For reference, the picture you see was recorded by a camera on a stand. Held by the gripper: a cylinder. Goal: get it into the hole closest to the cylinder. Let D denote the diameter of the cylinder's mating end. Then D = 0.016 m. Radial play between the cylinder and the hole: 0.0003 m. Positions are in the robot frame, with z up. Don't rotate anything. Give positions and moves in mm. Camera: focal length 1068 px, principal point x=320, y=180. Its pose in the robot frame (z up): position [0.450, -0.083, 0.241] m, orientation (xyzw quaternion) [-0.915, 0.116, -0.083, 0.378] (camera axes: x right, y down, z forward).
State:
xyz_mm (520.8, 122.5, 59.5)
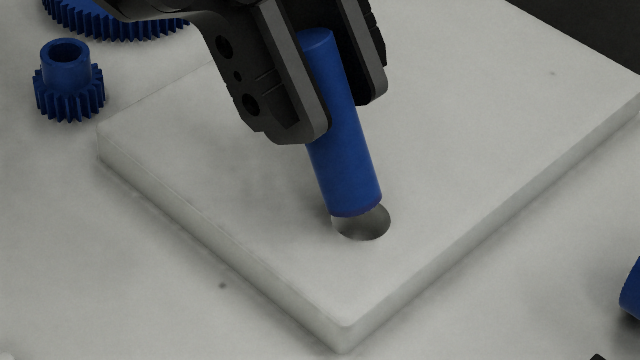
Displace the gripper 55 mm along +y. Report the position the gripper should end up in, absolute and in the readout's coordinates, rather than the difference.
(520.8, 177.5, 59.5)

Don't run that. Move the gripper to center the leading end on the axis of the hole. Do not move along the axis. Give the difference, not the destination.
(2.8, 1.1, 0.0)
